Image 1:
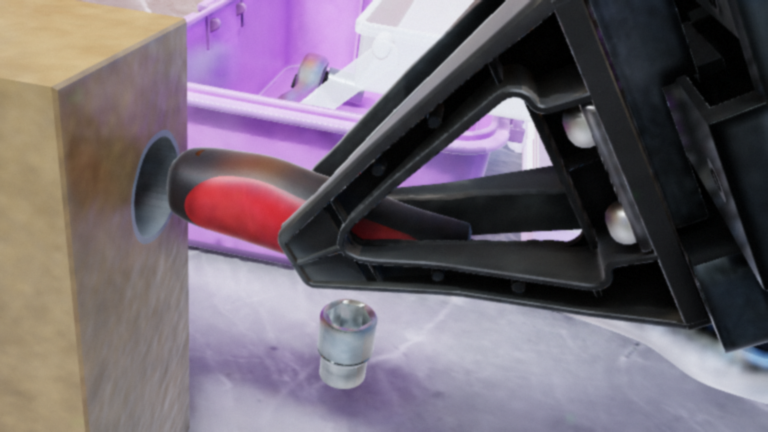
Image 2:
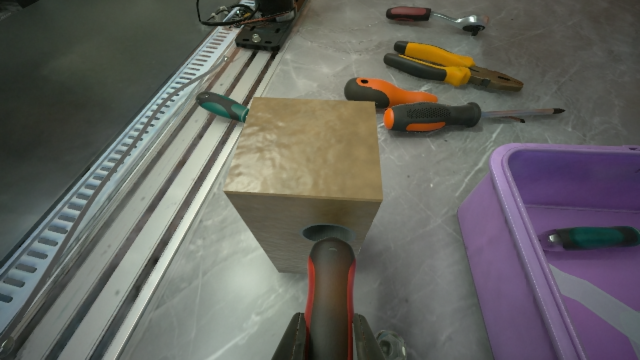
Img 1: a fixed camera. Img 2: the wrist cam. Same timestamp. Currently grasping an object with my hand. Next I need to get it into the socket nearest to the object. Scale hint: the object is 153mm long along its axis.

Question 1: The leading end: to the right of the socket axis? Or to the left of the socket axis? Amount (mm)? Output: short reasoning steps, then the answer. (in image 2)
Leading end at (332, 238), socket at (327, 234)
Gap along the axis ≈ 2.6 mm
Pushed straight in, it lands at (333, 233)
Its miss has a component of 5.4 px right
Scale that way ≈ 2.26 px/mm
Offset = 5.4 / 2.26 = 2.4 mm
So: Right, 2.4 mm

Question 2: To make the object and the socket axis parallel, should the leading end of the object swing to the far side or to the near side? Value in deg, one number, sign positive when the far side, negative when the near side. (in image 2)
6

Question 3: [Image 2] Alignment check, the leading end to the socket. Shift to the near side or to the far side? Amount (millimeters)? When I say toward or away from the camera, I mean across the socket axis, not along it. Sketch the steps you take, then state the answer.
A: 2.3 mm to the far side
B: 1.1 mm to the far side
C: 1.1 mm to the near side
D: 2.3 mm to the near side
Image 2: leading end at (332, 238), socket at (327, 234)
Image 1: leading end at (172, 175), socket at (157, 187)
Let g be the gap along the axis, d the offset away from image 2's camera, and s the offset to the right in image 2
s ≈ 2.4 mm
In image 2 it looks 1.6 mm out along the axis: 0.94 g + 0.34 d = 1.6
In image 1 it looks -3.2 mm across the axis (down is positive): 0.87 d - 0.5 s = -3.2
Solving: g = 2.5 mm, d = -2.3 mm
So: A
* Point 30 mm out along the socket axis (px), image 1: (286, 211)
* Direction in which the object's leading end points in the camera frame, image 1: [-0.96, -0.28, 0.04]
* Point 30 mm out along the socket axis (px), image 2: (323, 310)
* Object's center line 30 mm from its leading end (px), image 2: (329, 318)
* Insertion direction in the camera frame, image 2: [0.06, -0.84, 0.54]
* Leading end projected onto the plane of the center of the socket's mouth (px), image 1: (162, 173)
